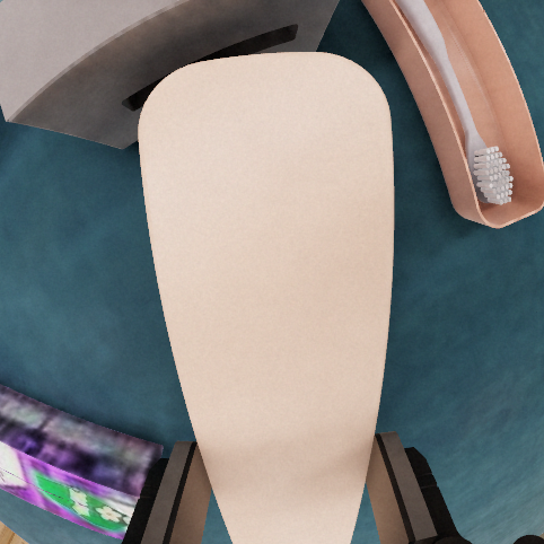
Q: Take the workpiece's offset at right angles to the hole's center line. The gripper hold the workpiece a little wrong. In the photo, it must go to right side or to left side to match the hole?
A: Left side
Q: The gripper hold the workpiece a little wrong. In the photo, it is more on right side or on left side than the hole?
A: Right side
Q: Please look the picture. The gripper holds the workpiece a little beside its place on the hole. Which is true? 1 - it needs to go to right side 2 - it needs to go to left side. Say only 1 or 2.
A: 2
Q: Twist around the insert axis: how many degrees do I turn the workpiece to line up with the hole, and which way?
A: 4°, clockwise
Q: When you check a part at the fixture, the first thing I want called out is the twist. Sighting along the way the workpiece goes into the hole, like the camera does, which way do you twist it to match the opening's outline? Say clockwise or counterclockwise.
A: clockwise
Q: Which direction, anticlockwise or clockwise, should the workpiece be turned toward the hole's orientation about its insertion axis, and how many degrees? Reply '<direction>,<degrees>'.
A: clockwise,4
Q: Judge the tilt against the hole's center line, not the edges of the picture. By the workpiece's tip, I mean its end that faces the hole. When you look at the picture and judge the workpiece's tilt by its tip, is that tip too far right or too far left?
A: The tip is too far right.
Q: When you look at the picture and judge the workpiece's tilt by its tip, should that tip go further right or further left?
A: The tip should go further left.
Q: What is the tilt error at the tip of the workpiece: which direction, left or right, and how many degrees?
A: Right, 20°
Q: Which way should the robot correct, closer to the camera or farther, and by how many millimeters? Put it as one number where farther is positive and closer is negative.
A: +25 mm
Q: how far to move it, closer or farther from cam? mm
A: farther, 25 mm
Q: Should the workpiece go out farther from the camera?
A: Yes
